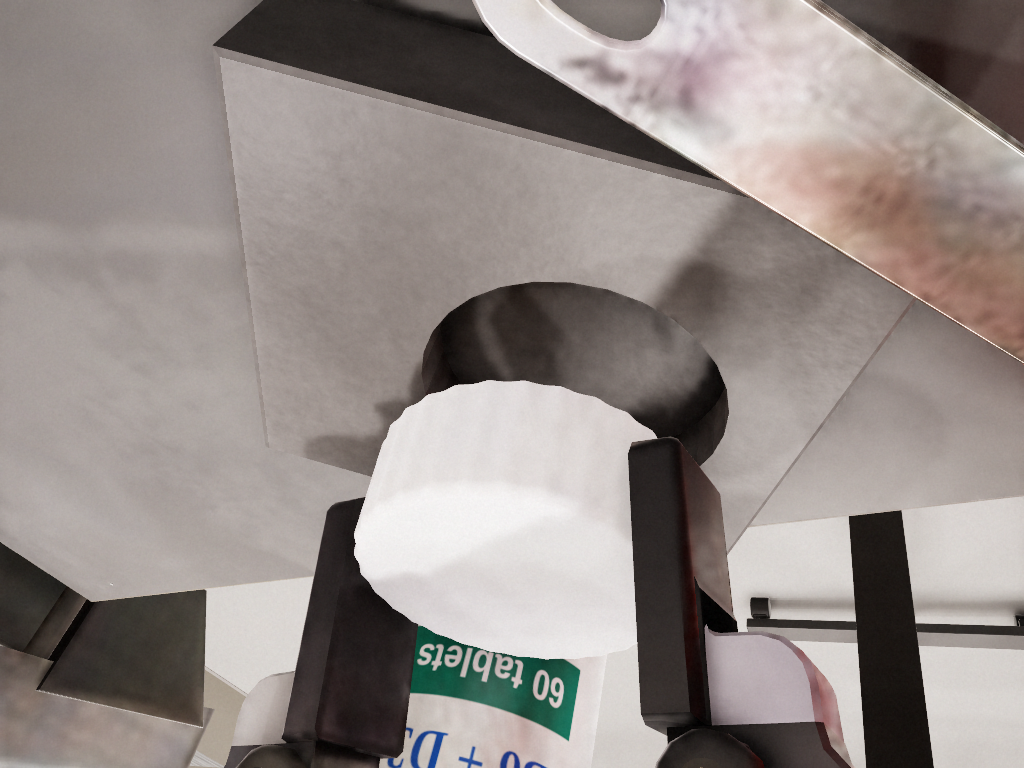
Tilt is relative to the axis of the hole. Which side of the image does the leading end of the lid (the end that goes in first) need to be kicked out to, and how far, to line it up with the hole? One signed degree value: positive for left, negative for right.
-3°

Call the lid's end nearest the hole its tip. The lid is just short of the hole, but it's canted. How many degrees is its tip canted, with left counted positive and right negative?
+3°

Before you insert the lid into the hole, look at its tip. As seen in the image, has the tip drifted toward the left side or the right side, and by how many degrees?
The left side, 3 degrees

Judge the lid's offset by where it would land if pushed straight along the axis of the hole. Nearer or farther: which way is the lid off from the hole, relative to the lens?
Farther

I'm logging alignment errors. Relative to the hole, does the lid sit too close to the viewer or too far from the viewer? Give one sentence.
It sits too far from the viewer.

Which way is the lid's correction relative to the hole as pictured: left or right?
Right

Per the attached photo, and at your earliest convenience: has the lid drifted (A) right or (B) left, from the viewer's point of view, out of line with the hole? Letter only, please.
B

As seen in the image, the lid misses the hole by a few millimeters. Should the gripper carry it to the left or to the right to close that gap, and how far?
To the right, 3.2 mm
